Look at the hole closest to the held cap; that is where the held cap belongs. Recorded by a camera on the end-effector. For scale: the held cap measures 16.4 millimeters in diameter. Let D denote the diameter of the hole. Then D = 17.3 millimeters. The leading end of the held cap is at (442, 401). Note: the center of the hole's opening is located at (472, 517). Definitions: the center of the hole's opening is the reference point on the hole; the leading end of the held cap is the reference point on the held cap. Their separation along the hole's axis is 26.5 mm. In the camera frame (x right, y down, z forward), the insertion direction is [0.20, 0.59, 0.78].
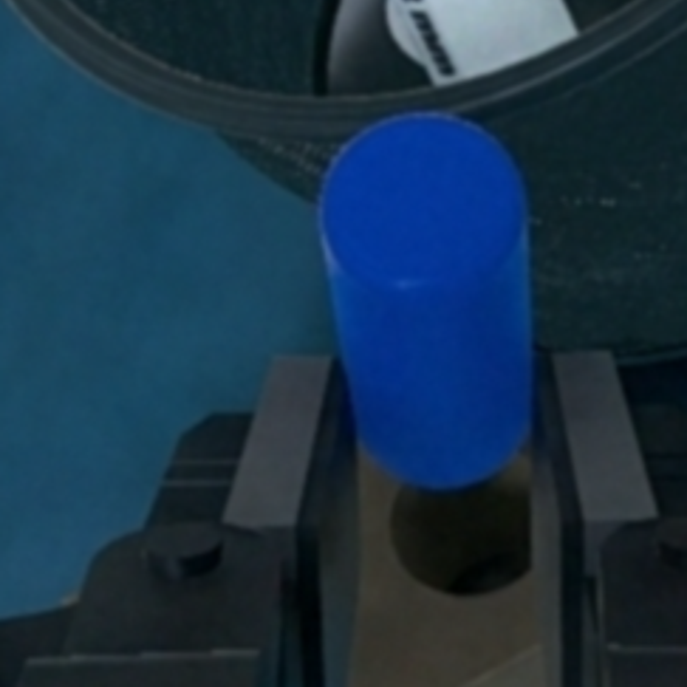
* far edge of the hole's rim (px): (446, 449)
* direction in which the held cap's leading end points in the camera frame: [0.04, 0.42, 0.91]
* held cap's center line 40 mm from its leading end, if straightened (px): (339, 118)
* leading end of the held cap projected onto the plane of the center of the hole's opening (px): (491, 535)
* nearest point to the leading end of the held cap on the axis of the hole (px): (421, 381)

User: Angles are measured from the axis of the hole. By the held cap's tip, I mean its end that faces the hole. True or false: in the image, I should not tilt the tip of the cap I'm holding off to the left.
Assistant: True

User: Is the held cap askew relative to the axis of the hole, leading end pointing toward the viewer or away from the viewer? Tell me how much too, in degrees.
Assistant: away, 14 degrees

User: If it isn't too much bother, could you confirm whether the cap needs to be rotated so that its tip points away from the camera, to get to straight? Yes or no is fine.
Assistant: No

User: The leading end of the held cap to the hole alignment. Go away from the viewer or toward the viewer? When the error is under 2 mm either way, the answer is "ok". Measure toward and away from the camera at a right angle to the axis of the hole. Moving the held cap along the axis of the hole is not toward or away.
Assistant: away
